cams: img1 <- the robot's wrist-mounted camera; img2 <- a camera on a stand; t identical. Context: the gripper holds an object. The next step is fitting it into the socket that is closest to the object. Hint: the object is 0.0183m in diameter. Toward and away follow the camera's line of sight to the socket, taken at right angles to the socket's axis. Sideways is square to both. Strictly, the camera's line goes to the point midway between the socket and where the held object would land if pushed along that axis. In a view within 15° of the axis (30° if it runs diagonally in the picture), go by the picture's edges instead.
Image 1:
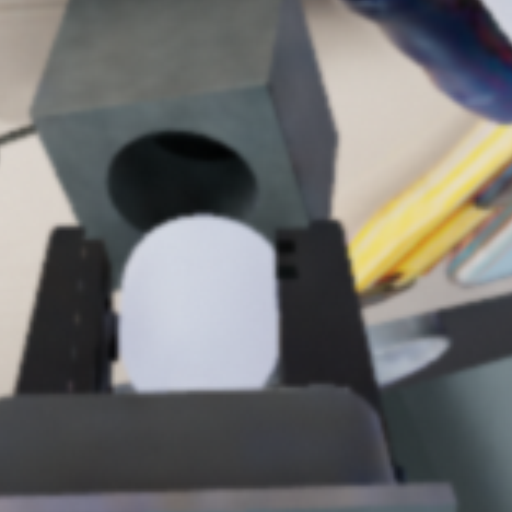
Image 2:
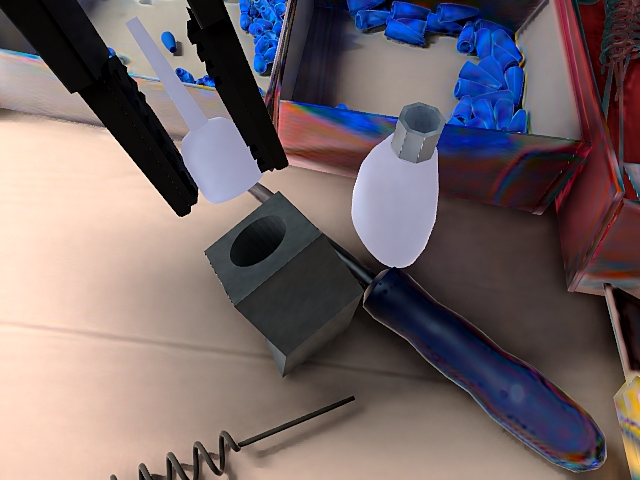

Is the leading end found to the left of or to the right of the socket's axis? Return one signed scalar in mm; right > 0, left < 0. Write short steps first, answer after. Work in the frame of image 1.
Leading end at (205, 280), socket at (182, 190)
Gap along the axis ≈ 17.5 mm
Pushed straight in, it lands at (224, 178)
Its miss has a component of 38.2 px right
Scale that way ≈ 8.18 px/mm
Offset = 38.2 / 8.18 = 4.7 mm
Answer: 4.7
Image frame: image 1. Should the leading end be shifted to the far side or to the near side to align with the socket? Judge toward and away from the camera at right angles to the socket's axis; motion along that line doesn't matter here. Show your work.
Image 1: leading end at (205, 280), socket at (182, 190)
Image 2: leading end at (236, 183), socket at (257, 240)
Let g be the gap along the axis, d the offset away from image 1's camera, and s the offset to the right in image 1
s ≈ 4.7 mm
In image 1 it looks 9.4 mm out along the axis: 0.68 g + 0.73 d - 0.01 s = 9.4
In image 2 it looks 15.1 mm out along the axis: 0.84 g - 0.49 d - 0.24 s = 15.1
Solving: g = 17.4 mm, d = -3.3 mm
Answer: Far side
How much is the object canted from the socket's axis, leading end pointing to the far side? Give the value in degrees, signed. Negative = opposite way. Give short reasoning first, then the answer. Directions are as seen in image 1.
Leading end at (205, 280)
10 mm back along its center line: (199, 336)
If it were straight, that would be at (193, 346)
The difference has a component of 9.9 px to the near side
At about 6.23 px/mm, that's 9.9 / 6.23 = 1.6 mm
Its rear end leans asin(1.6 / 10) = 9° that way, so its leading end points to the far side
Answer: 9
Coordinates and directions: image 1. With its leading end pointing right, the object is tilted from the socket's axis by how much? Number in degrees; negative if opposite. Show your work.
Leading end at (205, 280)
10 mm back along its center line: (199, 336)
If it were straight, that would be at (193, 346)
The difference has a component of 4.1 px right
At about 9.35 px/mm, that's 4.1 / 9.35 = 0.4 mm
Its rear end leans asin(0.4 / 10) = 2° that way, so its leading end points left
Answer: -2
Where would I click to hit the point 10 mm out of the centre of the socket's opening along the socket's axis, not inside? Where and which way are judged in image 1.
(170, 246)
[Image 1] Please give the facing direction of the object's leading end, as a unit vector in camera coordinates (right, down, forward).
[0.01, -0.55, 0.84]
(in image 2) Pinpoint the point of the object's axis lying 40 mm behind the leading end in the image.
(144, 40)
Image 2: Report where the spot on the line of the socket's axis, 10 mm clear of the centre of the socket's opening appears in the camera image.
(237, 216)
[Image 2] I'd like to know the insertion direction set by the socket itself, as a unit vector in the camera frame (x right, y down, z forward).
[0.47, 0.64, 0.61]
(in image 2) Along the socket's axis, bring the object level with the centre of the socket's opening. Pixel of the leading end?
(271, 226)
